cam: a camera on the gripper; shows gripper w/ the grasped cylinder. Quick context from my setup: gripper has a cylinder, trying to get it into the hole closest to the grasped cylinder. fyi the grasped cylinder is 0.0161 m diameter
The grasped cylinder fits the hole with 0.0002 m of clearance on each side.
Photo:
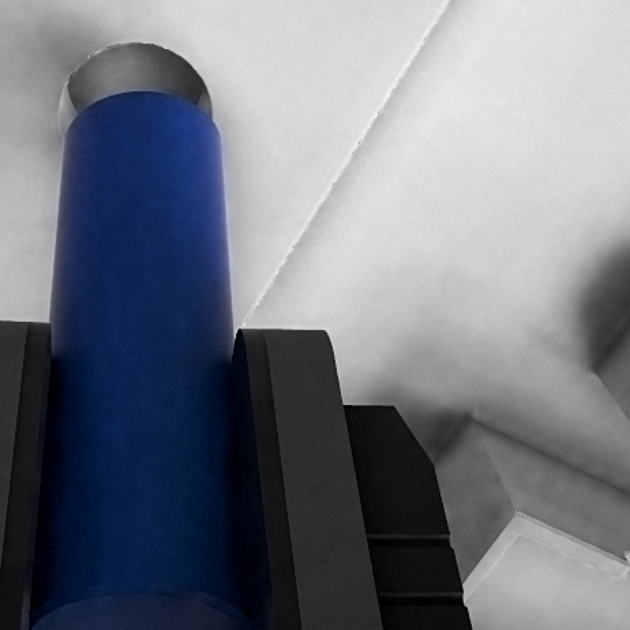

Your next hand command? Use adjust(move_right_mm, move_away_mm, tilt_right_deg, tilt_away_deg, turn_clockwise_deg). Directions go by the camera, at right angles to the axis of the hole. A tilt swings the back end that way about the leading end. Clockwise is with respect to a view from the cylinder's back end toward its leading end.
adjust(-0.7, 0.6, 1, -23, 0)
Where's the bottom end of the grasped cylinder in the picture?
(143, 146)
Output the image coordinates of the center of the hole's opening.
(135, 116)
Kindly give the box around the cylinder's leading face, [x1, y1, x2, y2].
[64, 88, 221, 200]
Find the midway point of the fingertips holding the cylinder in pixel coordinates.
(138, 465)
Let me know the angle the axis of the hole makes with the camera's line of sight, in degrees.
20 degrees
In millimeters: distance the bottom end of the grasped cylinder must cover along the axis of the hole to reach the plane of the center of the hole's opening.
10.9 mm
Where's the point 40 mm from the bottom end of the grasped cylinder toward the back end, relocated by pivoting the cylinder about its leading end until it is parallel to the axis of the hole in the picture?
(148, 358)
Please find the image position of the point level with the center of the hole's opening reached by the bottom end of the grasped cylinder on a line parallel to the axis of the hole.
(142, 111)
